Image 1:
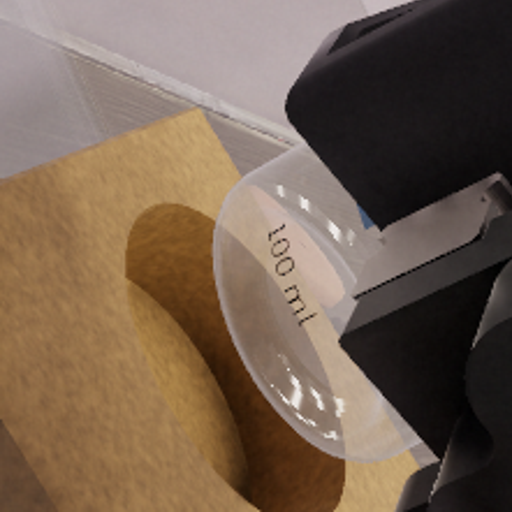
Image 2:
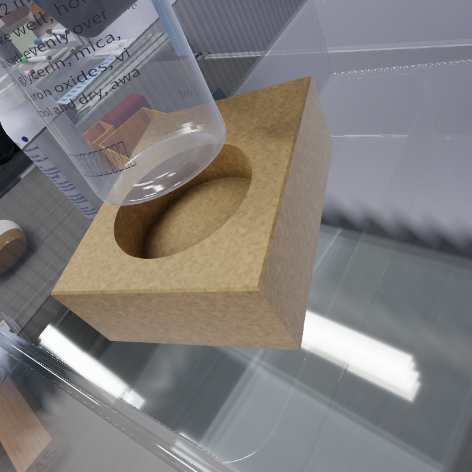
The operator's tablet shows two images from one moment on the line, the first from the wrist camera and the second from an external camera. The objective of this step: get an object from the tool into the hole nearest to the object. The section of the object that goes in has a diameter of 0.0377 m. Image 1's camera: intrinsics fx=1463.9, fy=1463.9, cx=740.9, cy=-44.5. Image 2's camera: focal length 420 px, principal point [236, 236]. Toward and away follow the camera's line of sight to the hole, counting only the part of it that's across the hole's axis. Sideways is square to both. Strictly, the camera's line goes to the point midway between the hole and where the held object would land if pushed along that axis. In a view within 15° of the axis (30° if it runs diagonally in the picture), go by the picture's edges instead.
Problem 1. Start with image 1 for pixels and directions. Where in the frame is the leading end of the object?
[308, 320]
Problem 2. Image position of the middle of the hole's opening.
[243, 358]
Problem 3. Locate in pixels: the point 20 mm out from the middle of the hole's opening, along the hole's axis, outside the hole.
[385, 273]
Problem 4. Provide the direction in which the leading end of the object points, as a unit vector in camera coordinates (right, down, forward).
[-0.86, 0.49, 0.13]
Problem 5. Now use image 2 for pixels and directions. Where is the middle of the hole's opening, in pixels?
[180, 195]
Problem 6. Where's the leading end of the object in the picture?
[164, 164]
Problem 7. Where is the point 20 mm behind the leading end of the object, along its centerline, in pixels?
[123, 94]
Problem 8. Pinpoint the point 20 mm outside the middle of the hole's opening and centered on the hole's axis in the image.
[140, 139]
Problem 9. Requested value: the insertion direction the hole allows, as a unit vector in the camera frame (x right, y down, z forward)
[0.40, 0.63, 0.67]
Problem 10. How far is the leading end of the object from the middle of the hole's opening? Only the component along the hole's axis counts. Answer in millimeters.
10 mm
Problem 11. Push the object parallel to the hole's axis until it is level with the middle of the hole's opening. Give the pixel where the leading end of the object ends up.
[182, 190]
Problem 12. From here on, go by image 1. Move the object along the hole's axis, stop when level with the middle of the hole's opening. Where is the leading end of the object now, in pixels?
[237, 362]
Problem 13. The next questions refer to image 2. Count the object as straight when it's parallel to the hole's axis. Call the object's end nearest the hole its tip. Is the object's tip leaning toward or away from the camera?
It's leaning toward the camera.
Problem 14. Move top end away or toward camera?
toward
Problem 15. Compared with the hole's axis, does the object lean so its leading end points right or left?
left
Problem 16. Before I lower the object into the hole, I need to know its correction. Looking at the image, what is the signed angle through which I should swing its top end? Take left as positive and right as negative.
4°
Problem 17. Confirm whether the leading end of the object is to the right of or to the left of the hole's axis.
right
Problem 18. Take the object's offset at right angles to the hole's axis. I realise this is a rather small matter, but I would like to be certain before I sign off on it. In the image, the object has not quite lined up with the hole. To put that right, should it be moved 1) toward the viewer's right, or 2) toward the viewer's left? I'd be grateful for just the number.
2
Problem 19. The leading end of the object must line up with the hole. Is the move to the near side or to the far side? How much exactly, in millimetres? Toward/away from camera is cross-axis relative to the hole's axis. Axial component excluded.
1 mm to the near side
